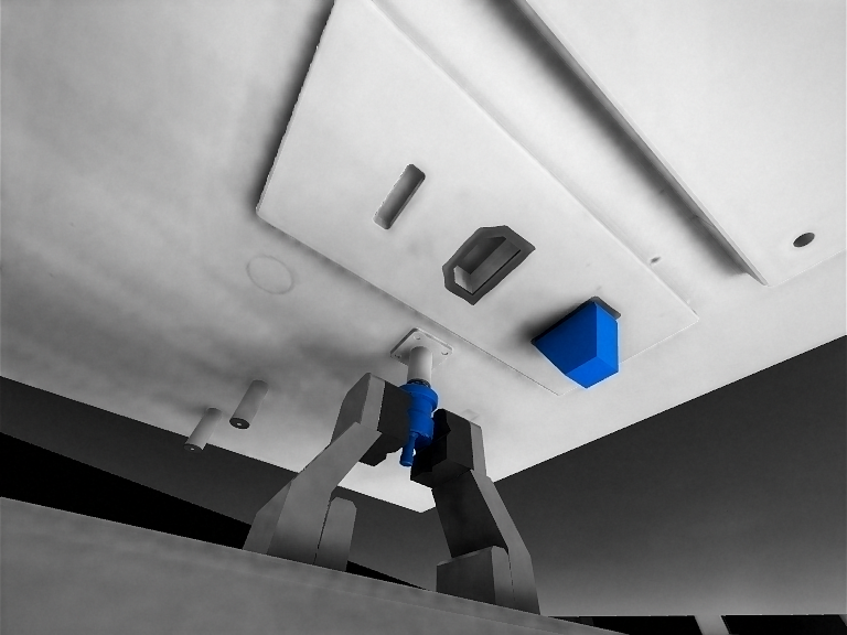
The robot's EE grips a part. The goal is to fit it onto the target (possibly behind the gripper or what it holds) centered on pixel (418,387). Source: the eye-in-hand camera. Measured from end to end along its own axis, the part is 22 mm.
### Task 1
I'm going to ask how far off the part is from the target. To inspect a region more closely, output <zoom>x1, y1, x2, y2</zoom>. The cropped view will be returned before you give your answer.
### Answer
<zoom>340, 330, 490, 480</zoom>
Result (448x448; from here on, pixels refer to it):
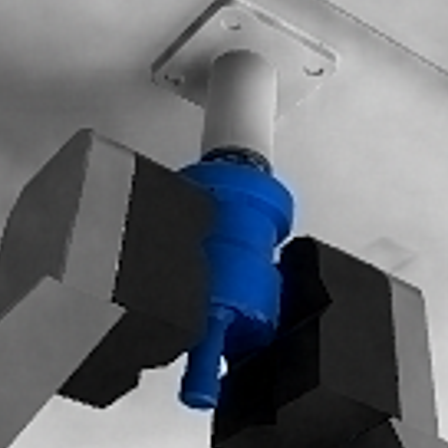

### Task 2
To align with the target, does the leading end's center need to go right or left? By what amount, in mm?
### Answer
0 mm

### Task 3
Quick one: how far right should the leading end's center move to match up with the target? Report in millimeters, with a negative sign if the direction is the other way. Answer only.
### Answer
0

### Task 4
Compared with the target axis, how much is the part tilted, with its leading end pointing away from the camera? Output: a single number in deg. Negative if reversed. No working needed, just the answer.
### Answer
-5

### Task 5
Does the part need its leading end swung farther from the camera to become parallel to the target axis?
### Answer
Yes

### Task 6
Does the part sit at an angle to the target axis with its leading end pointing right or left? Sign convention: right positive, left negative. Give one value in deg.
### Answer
3

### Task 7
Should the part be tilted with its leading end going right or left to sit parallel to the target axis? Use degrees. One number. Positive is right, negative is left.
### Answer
-3

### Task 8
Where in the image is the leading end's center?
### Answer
[228, 195]

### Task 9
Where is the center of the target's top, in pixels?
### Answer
[234, 173]

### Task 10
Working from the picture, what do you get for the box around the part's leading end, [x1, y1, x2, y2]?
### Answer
[163, 158, 294, 229]

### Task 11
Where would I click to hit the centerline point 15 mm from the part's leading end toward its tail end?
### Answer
[208, 329]

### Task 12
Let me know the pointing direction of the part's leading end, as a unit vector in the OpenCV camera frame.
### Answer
[0.12, -0.71, 0.70]

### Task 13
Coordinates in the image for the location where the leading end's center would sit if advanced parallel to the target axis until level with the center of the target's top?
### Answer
[230, 172]
